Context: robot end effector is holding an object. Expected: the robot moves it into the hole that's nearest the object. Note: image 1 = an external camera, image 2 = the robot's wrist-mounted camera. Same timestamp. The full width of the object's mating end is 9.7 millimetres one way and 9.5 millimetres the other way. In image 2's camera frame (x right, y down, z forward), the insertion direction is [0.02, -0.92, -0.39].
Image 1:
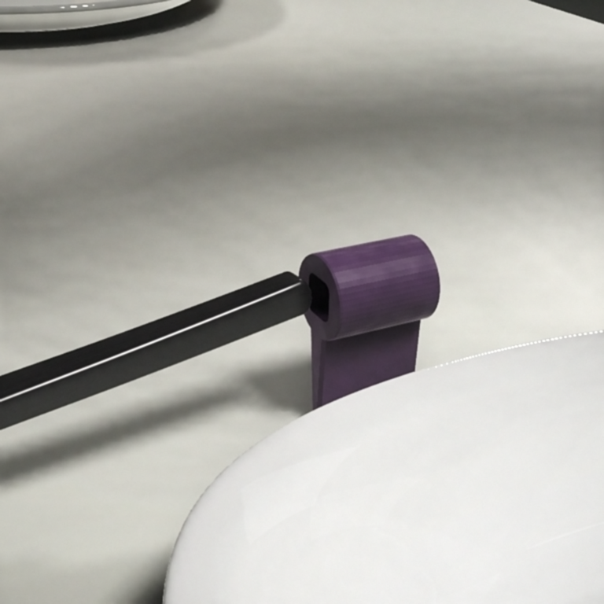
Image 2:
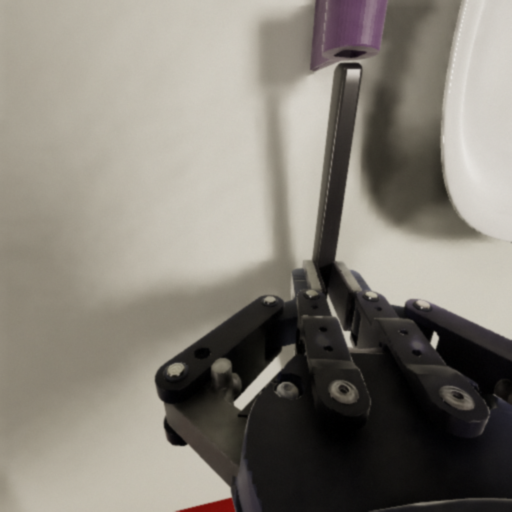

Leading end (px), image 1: (304, 289)
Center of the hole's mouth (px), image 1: (318, 297)
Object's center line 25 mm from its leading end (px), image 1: (216, 322)
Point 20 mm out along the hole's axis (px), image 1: (246, 313)
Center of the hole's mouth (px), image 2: (349, 54)
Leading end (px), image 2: (349, 62)
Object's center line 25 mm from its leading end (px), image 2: (339, 130)
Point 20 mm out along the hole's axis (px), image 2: (342, 109)
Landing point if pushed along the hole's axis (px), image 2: (350, 52)
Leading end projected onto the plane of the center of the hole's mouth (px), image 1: (316, 286)

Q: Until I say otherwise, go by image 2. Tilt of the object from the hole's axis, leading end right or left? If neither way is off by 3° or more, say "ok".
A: ok

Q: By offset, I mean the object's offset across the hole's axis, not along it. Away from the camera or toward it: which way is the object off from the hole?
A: toward

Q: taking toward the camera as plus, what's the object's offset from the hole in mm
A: +2.8 mm

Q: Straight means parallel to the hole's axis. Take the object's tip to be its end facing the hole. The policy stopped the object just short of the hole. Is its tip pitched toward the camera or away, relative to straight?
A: Its tip is pitched toward the camera.

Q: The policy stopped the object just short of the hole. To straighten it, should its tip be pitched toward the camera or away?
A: Its tip should be pitched away from the camera.

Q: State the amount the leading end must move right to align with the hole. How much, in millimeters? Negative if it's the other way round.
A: -0.2

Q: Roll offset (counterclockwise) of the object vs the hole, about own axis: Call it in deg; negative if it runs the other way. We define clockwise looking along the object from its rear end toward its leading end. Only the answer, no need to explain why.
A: +2

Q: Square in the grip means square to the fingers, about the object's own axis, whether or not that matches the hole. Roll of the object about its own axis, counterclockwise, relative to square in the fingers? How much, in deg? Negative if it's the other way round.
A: -15
